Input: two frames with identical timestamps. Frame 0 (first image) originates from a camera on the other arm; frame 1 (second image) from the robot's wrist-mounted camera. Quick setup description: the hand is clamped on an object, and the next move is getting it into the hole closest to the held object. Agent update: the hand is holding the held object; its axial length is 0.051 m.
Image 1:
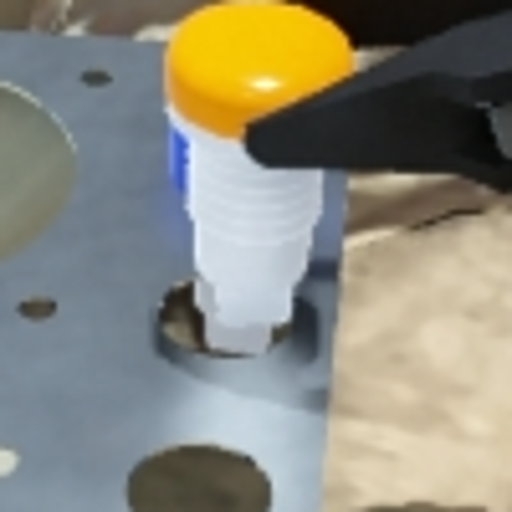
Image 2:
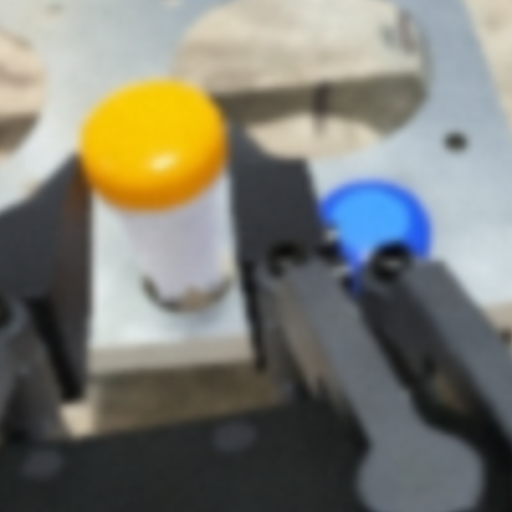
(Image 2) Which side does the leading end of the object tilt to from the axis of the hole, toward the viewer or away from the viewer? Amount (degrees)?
0 deg
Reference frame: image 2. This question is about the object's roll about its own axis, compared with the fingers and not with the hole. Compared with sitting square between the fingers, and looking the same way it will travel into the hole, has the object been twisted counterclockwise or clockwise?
counterclockwise
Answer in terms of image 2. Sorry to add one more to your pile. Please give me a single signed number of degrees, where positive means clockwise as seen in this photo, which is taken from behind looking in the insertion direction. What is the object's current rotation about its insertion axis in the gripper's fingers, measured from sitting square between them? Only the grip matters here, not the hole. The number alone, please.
-8
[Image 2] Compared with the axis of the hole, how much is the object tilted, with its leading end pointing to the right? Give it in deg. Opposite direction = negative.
+1
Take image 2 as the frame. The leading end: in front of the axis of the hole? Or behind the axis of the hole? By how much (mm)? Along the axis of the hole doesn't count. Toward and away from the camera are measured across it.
In front, 4 mm
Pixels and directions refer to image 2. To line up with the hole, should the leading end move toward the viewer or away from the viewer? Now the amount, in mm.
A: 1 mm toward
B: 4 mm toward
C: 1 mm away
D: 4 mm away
D
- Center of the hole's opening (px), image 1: (226, 314)
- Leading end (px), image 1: (249, 302)
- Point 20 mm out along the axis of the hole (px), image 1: (230, 214)
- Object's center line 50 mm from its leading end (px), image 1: (261, 36)
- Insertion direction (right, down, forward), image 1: [0.08, 0.67, 0.74]
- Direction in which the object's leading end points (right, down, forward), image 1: [0.08, 0.65, 0.75]
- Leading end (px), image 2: (187, 278)
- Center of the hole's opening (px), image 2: (188, 273)
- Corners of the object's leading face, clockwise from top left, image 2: (152, 267), (211, 250), (224, 290), (163, 307)
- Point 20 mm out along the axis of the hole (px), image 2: (176, 217)
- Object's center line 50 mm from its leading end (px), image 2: (147, 121)
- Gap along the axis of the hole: 3 mm
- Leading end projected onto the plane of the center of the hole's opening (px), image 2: (189, 285)
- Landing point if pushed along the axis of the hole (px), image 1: (248, 316)
